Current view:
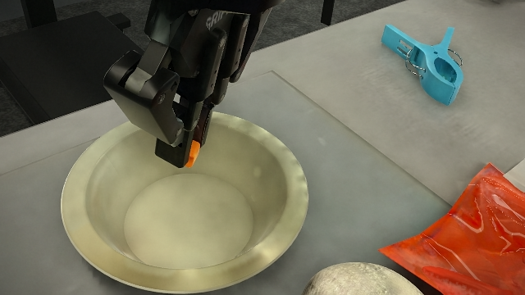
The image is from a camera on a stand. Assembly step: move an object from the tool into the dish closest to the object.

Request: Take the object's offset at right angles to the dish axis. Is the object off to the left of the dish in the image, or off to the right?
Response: It's off to the left.
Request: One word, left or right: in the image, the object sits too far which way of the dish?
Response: left
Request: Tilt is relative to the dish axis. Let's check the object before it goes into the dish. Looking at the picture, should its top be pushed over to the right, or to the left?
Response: Left
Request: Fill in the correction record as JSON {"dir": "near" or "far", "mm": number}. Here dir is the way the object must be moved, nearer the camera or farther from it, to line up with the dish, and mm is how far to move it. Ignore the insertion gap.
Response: {"dir": "near", "mm": 17}
